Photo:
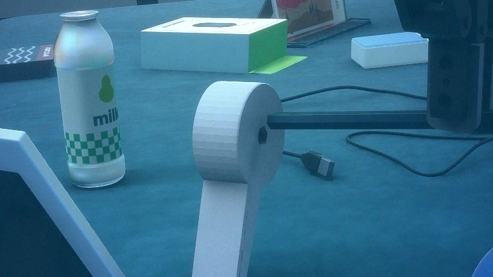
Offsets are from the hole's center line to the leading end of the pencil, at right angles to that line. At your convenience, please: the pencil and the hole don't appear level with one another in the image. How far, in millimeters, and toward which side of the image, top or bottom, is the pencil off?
Toward the top, 8 mm
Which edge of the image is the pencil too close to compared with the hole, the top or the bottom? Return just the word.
top
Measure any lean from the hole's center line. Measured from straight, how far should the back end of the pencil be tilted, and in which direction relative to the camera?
7°, away from the camera
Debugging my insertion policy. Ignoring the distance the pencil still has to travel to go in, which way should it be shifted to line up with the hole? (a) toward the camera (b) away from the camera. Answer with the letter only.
b
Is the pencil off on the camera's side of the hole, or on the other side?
the camera's side
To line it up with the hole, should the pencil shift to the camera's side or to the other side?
the other side
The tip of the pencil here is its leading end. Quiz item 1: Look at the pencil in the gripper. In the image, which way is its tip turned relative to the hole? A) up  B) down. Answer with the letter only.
B
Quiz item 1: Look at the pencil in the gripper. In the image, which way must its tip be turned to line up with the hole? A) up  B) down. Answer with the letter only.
A
